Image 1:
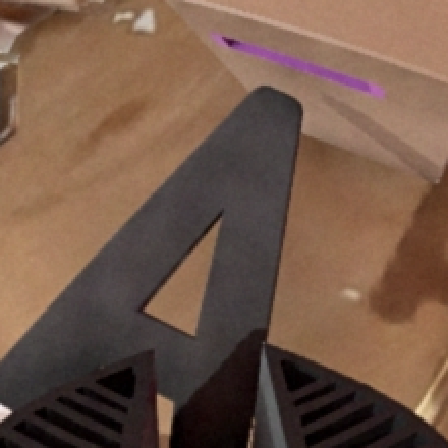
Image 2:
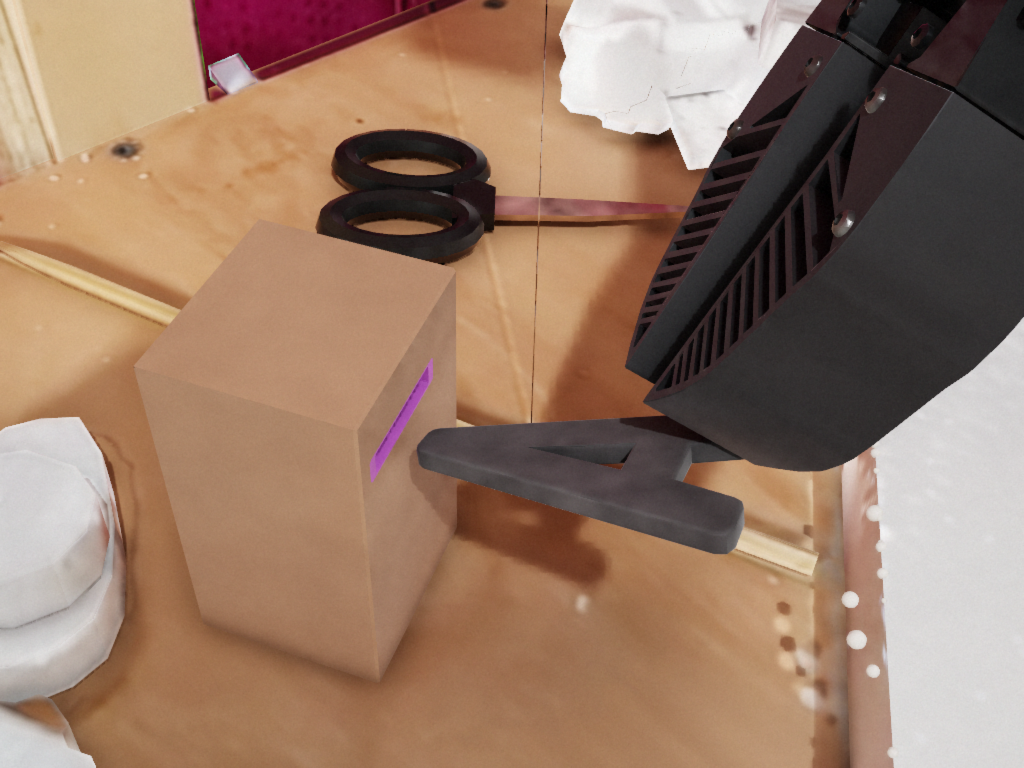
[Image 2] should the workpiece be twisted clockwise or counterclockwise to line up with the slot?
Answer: counterclockwise
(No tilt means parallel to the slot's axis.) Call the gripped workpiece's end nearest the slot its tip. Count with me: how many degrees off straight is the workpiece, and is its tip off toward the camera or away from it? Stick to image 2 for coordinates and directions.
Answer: 11 degrees, away from the camera.
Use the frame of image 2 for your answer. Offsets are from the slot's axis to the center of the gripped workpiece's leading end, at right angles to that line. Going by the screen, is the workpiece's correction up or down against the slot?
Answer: The correction is up on the screen.
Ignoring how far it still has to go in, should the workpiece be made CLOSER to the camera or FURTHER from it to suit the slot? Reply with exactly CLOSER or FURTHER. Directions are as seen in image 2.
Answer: CLOSER
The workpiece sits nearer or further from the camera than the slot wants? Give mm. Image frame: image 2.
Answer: Further, 2.6 mm.
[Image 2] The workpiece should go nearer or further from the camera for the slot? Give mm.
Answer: Nearer, 2.6 mm.
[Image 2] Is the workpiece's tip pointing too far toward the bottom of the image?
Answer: Yes
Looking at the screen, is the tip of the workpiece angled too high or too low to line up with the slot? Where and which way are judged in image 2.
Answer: Too low
